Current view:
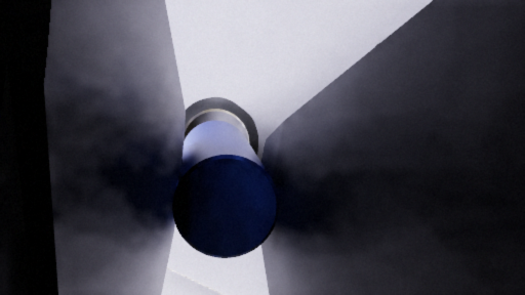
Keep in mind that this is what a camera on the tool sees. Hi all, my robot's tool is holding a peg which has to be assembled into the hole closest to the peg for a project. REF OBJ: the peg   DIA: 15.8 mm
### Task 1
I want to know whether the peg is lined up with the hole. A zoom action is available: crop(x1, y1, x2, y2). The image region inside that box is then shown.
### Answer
crop(120, 40, 300, 220)
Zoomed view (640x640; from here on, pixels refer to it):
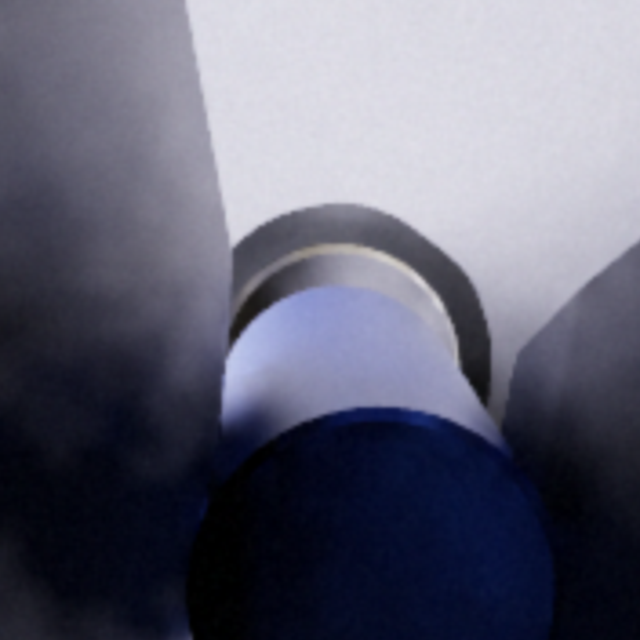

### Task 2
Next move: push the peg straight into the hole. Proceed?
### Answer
No. Swing the peg's top 3.1 deg left and 10.2 deg toward the top of the picture, pivoting on its bottom. Shift the peg 2.8 mm toward the top of the picture. Then slide it straight in.

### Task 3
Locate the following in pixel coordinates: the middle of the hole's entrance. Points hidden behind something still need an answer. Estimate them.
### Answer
(337, 364)

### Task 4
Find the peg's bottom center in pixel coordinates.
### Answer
(339, 403)

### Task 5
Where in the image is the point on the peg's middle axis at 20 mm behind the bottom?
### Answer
(351, 461)

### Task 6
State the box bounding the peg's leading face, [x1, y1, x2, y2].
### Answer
[219, 284, 458, 519]

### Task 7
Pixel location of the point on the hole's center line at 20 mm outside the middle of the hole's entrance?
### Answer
(329, 353)

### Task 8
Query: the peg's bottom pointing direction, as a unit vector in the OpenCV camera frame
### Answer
[-0.12, -0.15, 0.98]

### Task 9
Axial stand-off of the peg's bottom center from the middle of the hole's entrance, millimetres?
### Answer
Can't tell exactly when looking along the axis: roughly 4 to 19 mm. A look from the side would settle it.

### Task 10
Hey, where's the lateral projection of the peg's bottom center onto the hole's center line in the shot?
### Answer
(334, 360)

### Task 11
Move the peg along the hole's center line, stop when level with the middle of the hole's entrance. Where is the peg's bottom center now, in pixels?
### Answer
(342, 404)
